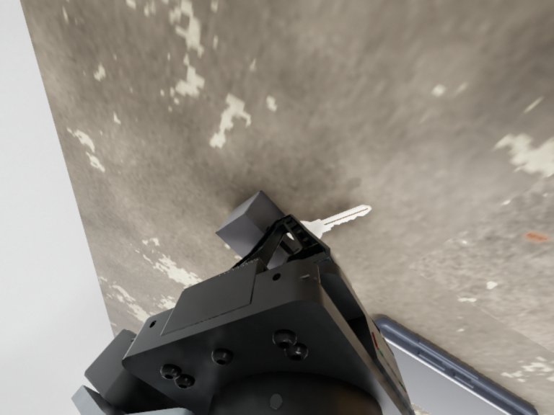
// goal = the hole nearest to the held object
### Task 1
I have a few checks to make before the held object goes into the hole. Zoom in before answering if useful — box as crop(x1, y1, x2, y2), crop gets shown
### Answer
crop(230, 170, 390, 330)
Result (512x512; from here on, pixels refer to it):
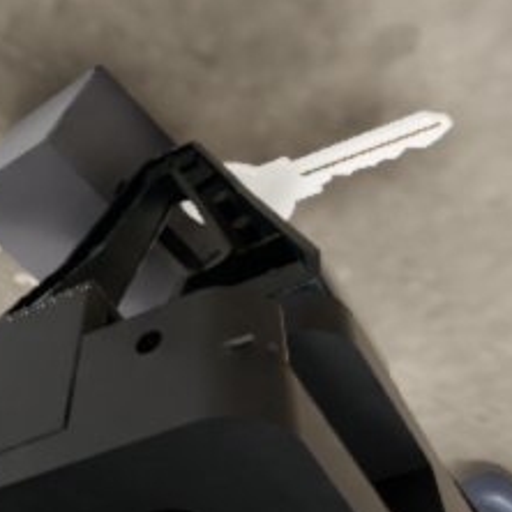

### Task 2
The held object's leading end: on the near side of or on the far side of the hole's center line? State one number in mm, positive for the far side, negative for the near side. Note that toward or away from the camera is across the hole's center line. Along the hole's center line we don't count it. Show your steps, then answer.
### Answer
Leading end at [193, 215], hole at [160, 230]
Gap along the axis ≈ 4.7 mm
Pushed straight in, it lands at [178, 222]
Its miss has a component of 20.0 px to the far side
Scale that way ≈ 2.88 px/mm
Offset = 20.0 / 2.88 = 6.9 mm
So: 6.9

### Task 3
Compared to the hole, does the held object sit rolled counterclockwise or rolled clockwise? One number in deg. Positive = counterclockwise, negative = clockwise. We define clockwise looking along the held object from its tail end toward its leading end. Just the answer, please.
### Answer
17

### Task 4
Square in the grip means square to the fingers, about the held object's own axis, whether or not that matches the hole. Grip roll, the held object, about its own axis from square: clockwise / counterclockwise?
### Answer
Counterclockwise

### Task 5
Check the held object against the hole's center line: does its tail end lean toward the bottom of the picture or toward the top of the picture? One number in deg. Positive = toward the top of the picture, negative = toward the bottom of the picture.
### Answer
-3

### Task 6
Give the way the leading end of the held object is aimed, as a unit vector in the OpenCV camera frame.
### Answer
[-0.69, 0.36, 0.63]

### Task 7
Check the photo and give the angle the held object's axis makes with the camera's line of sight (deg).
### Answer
51°

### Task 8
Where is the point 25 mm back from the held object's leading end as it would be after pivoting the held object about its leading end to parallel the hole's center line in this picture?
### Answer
[279, 175]

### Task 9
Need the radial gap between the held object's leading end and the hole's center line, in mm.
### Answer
7.0 mm
